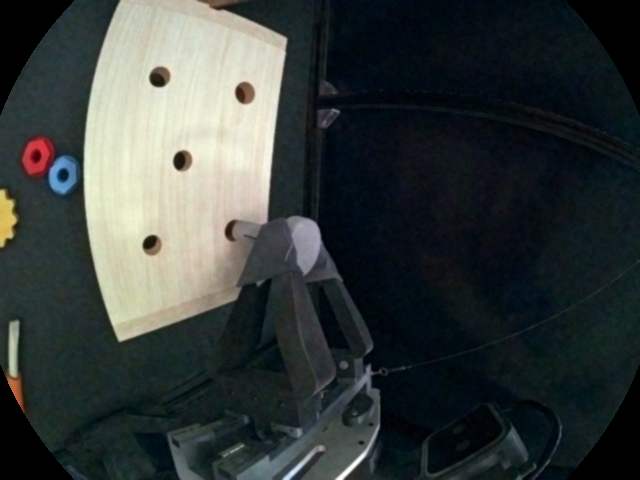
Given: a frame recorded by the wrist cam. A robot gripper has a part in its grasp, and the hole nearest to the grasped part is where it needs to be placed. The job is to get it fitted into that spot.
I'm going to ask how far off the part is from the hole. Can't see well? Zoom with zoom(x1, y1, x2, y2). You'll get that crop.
zoom(180, 190, 280, 290)
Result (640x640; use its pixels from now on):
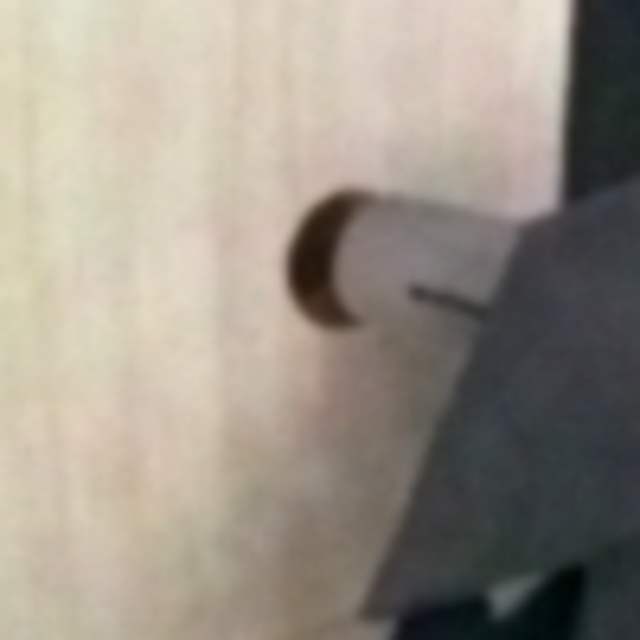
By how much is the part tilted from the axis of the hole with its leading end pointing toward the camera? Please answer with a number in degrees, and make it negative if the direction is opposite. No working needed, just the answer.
+5
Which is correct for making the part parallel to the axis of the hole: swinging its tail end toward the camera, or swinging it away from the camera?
Toward
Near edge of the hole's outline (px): [293, 236]
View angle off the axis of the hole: 36°
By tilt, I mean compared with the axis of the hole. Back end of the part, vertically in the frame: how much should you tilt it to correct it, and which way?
5°, down
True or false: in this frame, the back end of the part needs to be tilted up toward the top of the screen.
False
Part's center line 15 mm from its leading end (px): [479, 287]
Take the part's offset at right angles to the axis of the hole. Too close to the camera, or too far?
Too far.
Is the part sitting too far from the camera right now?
Yes
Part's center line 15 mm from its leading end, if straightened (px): [466, 294]
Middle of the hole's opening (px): [348, 259]
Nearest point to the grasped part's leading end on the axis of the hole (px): [367, 268]
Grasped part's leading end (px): [384, 259]
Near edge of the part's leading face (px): [338, 238]
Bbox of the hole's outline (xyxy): [287, 189, 405, 329]
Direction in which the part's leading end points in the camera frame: [-0.85, -0.21, 0.48]
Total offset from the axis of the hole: 2.3 mm
